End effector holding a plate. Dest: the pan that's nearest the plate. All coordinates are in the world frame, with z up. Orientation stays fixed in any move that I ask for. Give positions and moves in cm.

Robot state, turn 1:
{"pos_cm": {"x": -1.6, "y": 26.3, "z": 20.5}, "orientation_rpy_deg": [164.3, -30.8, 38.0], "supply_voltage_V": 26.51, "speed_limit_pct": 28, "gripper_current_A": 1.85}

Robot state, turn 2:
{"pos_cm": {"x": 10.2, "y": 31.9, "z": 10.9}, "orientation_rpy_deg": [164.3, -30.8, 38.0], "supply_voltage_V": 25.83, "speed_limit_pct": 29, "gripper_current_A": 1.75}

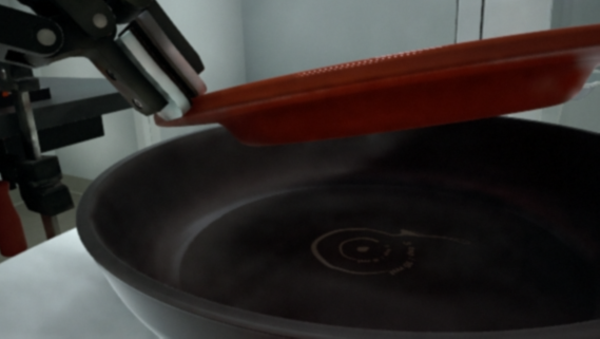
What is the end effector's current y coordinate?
31.9
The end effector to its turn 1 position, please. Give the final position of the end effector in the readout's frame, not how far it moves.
{"x": -1.6, "y": 26.3, "z": 20.5}
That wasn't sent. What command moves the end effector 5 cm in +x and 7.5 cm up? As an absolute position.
{"x": 15.2, "y": 31.9, "z": 18.4}
